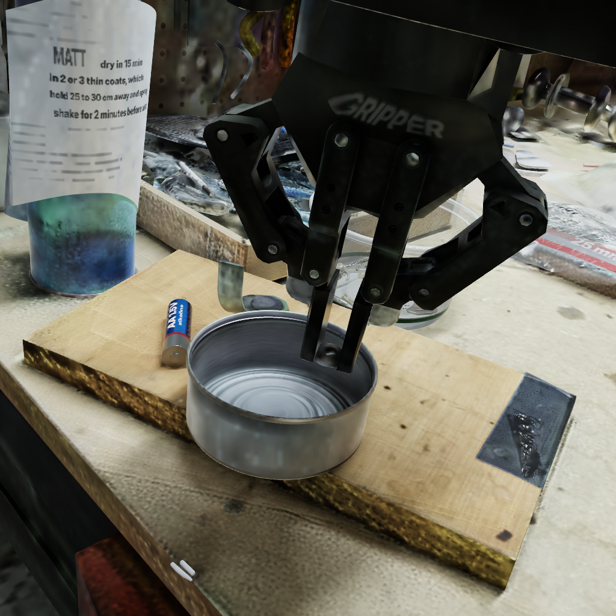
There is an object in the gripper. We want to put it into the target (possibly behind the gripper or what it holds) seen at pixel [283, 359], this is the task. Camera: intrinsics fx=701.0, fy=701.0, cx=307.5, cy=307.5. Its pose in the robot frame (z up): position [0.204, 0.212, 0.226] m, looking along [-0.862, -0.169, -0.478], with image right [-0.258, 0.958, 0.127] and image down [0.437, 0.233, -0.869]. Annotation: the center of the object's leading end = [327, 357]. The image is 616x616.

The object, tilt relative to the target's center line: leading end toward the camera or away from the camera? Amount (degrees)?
Away, 3 degrees
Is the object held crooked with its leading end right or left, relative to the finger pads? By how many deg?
0 degrees
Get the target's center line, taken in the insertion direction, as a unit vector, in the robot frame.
[0.00, 0.00, -1.00]
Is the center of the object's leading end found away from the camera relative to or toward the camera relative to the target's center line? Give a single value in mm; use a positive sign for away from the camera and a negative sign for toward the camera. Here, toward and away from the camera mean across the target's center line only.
-2.5
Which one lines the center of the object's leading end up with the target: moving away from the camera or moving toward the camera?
Away
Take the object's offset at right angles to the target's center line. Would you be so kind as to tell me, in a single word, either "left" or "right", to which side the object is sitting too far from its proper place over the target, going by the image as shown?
right
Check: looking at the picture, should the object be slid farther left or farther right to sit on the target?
Farther left
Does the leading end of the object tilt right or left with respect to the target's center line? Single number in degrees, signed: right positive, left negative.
-4
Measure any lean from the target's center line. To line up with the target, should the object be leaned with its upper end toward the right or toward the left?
Its upper end should be leaned toward the left.
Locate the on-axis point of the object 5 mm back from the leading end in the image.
[330, 348]
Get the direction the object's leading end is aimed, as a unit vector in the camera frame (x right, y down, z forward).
[-0.19, 0.83, 0.52]
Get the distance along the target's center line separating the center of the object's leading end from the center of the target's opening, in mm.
6.0 mm
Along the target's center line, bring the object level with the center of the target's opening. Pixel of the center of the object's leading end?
[325, 368]
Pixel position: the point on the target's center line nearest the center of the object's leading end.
[284, 348]
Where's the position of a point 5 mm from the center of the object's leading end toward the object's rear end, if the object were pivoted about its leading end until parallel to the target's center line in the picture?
[329, 348]
